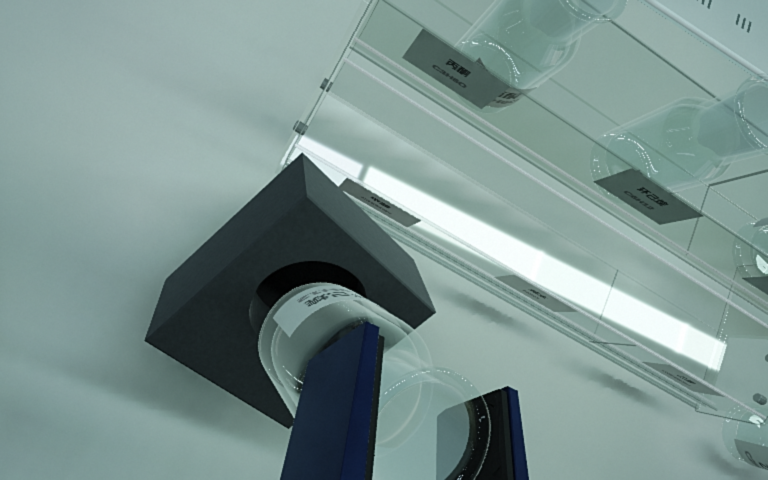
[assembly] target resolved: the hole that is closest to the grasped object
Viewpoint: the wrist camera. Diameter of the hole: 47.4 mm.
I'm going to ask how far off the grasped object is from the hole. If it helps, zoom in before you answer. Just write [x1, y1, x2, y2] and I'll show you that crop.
[140, 80, 540, 480]
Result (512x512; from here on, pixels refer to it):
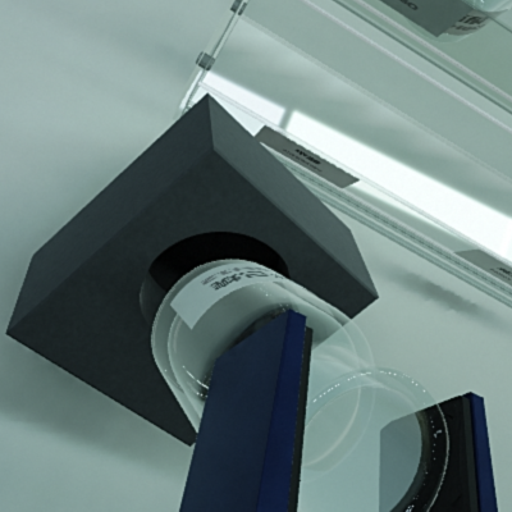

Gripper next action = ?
Swing the grasped object's tail end 14.7° to the left and 20.5° further from the camera, pivoting on its leading end. Shift the grasped object 1.2 mm to the left and 3.1 mm nearer to the camera. Then push it straight in.

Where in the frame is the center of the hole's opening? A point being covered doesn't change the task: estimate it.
[218, 297]

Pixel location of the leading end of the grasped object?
[224, 329]

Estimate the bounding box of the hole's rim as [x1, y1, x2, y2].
[139, 231, 291, 356]

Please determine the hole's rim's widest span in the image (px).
152 px

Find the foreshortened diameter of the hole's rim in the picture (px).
123 px

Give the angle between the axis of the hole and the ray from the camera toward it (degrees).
36.3°

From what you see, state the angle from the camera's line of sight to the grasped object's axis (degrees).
23.5°

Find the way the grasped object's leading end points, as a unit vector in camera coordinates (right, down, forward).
[-0.40, -0.11, 0.91]

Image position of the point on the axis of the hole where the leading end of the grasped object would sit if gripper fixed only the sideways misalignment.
[220, 321]

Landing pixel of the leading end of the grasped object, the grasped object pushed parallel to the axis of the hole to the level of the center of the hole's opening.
[222, 304]

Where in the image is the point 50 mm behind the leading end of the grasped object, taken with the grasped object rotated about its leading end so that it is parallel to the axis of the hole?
[237, 464]

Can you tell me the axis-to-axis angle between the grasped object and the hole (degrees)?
25.0°
